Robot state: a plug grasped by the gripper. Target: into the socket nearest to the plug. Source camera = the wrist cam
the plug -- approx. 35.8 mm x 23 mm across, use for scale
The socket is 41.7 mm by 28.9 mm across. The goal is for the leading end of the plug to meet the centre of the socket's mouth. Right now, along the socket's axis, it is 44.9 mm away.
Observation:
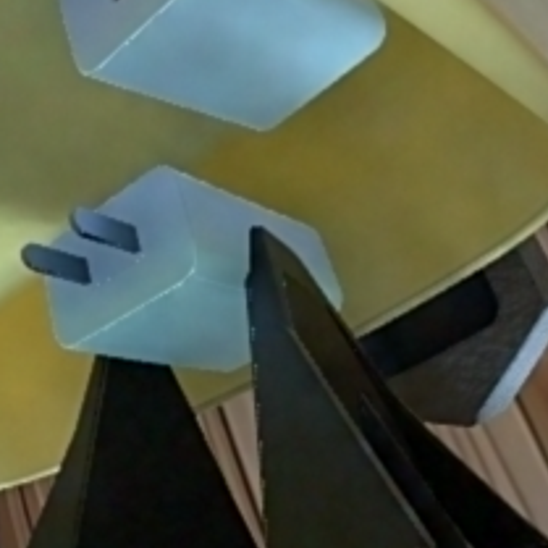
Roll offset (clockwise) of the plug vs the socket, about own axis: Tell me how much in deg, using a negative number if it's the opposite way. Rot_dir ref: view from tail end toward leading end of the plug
-2

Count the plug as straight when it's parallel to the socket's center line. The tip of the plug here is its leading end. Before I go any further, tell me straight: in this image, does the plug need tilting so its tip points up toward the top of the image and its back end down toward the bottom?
Yes

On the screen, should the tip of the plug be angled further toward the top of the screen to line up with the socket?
Yes

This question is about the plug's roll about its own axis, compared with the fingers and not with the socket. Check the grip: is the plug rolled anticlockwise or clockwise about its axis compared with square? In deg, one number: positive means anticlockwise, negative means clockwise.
0

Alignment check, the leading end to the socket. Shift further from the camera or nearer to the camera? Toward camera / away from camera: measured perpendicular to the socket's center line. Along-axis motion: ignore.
Nearer
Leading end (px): (265, 300)
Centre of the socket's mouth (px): (415, 306)
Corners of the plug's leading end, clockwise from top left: (194, 291), (312, 218), (349, 308), (219, 378)
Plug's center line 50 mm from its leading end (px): (101, 256)
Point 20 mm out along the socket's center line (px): (380, 308)
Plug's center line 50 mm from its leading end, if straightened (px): (94, 296)
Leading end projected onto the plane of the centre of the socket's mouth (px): (362, 298)
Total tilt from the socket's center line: 8°
